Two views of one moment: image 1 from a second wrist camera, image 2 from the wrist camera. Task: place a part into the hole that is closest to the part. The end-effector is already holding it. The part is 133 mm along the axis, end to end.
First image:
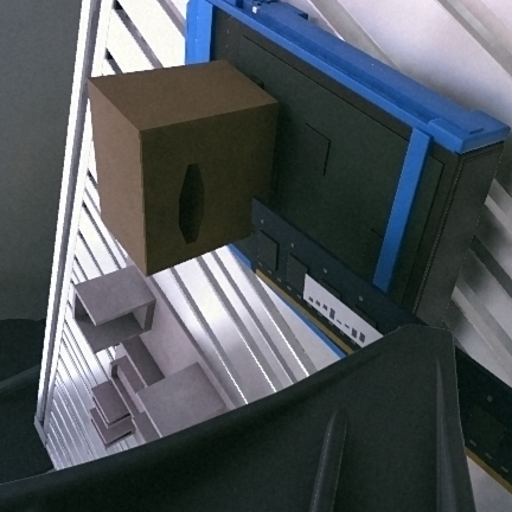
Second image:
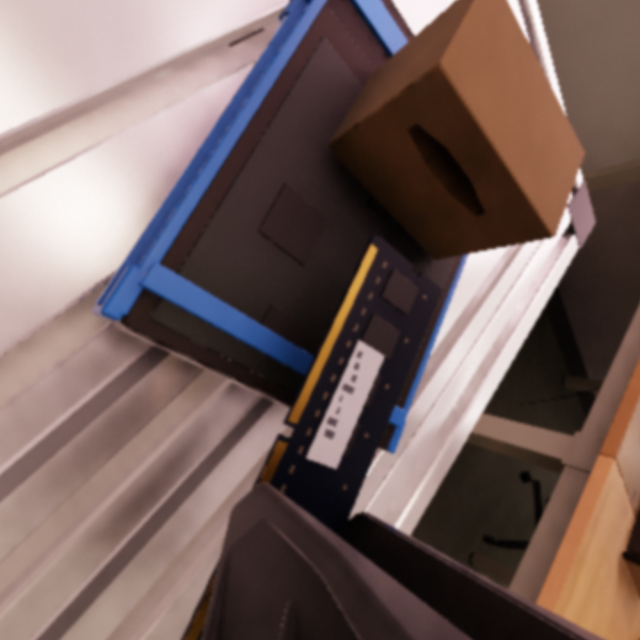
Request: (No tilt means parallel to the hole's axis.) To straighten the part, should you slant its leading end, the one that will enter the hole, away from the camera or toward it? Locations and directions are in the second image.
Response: away

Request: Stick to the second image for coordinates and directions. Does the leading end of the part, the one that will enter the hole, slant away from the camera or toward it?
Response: toward

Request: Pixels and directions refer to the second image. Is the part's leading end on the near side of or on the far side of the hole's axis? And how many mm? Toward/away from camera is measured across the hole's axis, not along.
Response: Far side, 8 mm

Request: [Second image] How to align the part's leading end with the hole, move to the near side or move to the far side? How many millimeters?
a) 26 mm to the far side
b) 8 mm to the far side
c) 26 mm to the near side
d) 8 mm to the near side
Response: d

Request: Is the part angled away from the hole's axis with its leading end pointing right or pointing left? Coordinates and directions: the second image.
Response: Left

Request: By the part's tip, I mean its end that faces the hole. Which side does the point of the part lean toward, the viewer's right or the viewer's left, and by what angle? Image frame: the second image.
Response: The viewer's left, 1.8°

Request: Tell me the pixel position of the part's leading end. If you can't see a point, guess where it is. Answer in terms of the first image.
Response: [253, 233]

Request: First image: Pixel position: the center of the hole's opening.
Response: [191, 205]

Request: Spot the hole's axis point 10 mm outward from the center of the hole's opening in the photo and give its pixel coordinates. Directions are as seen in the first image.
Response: [206, 221]

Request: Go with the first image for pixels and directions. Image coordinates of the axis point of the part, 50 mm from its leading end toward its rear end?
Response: [360, 320]

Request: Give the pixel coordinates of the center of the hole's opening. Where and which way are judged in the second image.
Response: [449, 174]

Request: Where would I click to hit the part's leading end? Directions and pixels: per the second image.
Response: [409, 263]

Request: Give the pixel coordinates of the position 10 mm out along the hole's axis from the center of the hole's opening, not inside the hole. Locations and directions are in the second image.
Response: [437, 199]

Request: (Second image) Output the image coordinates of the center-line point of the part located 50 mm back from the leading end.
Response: [339, 424]

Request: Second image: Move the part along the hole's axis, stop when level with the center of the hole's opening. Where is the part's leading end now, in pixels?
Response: [443, 192]

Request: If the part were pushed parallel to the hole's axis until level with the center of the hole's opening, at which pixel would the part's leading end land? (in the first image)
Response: [208, 188]

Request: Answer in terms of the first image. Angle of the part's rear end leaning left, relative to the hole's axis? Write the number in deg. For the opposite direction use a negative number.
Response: -4.6
